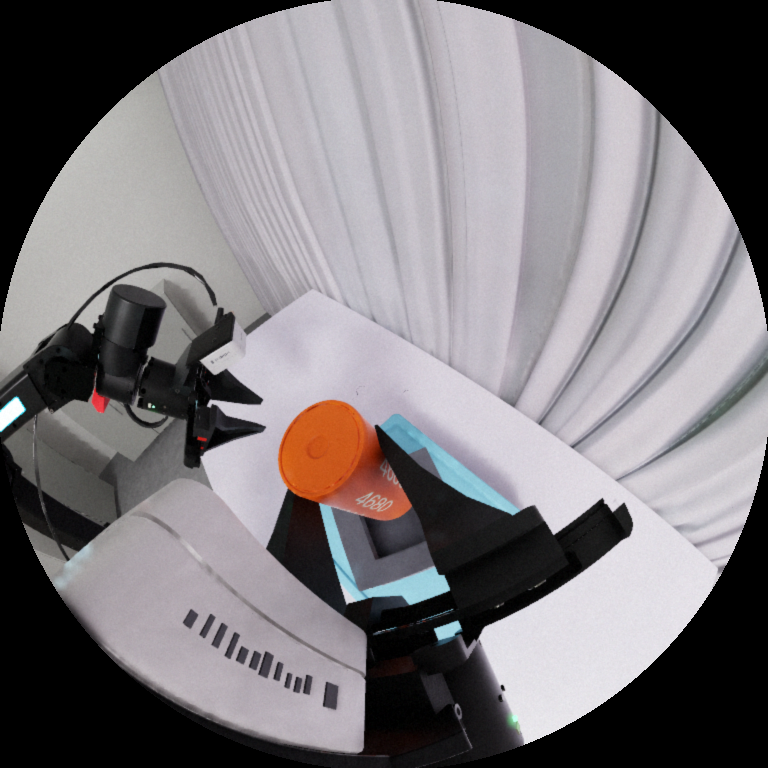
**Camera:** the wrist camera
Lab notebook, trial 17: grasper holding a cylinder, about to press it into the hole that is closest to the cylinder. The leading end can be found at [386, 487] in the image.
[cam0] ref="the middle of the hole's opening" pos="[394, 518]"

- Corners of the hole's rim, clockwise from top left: [353, 500], [412, 477], [439, 535], [375, 560]
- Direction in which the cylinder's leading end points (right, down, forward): [0.38, 0.54, 0.76]
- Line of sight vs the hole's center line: 11.2 degrees
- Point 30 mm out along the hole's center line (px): [388, 512]
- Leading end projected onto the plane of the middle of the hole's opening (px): [392, 495]
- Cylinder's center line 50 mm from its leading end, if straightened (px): [369, 463]
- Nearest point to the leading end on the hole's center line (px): [388, 513]
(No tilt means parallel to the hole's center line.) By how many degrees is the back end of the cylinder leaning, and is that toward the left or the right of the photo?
11.8°, toward the left.
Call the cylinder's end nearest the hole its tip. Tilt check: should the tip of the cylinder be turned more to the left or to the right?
left
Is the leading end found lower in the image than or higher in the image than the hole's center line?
Higher
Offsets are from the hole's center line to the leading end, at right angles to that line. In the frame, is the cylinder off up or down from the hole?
up
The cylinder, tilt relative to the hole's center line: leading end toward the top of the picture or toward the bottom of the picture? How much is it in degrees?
Up, 1.3 degrees
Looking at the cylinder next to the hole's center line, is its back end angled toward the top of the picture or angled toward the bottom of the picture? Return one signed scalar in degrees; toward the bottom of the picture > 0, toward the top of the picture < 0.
1.3
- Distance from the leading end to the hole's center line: 18.4 mm
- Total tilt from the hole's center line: 11.9 degrees
